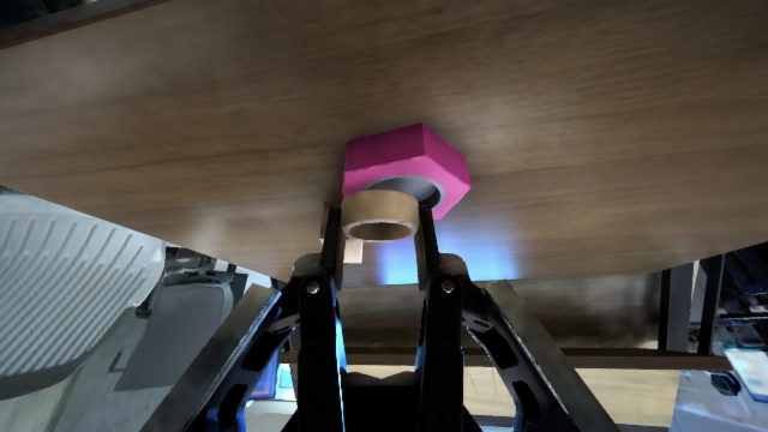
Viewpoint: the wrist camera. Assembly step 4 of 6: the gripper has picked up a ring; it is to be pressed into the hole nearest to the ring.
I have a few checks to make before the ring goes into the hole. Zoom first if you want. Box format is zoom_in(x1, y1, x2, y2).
zoom_in(260, 70, 510, 320)
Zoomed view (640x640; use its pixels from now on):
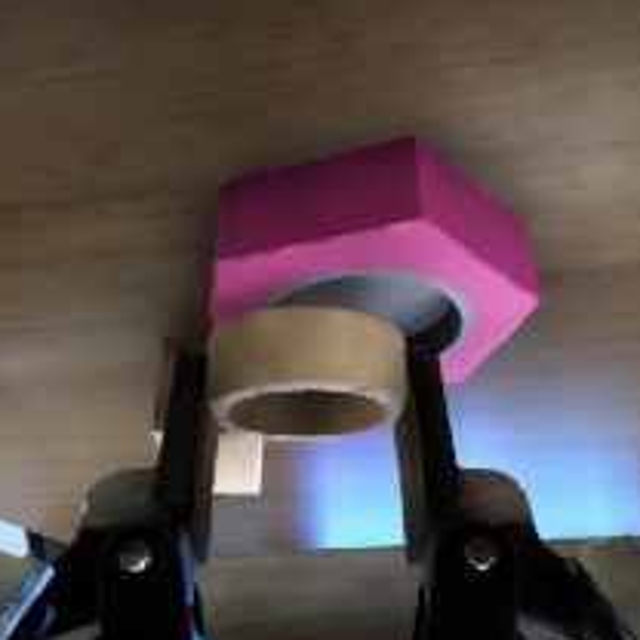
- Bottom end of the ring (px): [306, 348]
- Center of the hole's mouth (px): [361, 333]
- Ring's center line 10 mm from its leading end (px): [306, 393]
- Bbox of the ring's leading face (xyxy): [206, 304, 404, 380]
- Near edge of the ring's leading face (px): [300, 303]
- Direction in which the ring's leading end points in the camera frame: [-0.02, -0.94, 0.35]
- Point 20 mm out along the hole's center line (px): [365, 418]
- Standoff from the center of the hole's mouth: 6 mm
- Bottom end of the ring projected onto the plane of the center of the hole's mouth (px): [306, 325]
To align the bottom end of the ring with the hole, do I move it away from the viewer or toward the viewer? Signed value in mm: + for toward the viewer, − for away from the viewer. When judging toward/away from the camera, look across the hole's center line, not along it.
-4
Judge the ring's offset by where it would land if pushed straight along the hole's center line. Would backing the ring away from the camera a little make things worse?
No
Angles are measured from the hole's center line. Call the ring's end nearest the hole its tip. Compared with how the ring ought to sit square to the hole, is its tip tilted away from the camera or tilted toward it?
Toward it
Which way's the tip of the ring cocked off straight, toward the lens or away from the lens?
Toward
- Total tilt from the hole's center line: 6.0°
